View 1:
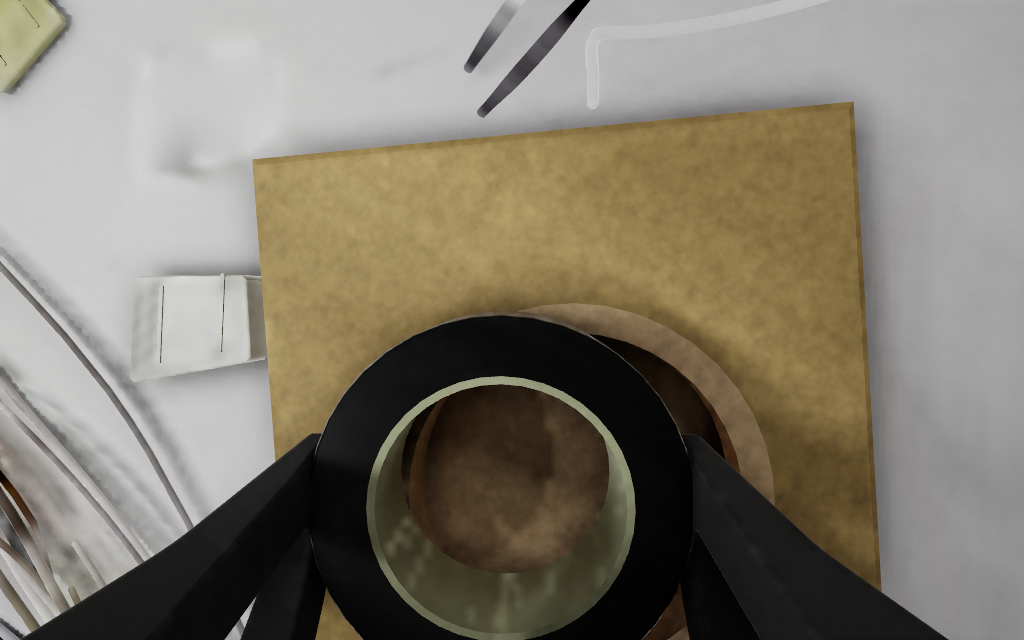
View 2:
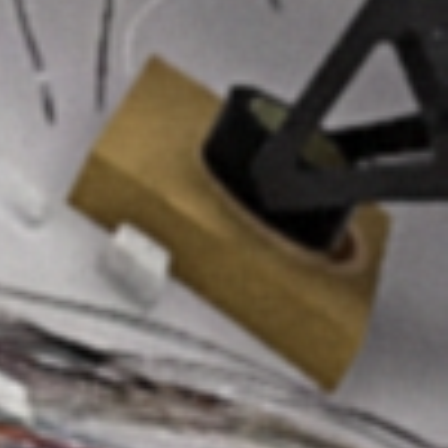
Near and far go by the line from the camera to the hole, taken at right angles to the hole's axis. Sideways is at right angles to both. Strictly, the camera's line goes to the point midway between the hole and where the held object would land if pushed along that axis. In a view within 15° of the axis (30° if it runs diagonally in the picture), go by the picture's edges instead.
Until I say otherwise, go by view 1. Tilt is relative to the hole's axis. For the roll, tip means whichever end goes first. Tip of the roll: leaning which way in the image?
Left

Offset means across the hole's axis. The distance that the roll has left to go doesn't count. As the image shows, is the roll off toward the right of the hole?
No

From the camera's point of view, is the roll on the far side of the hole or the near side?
The near side
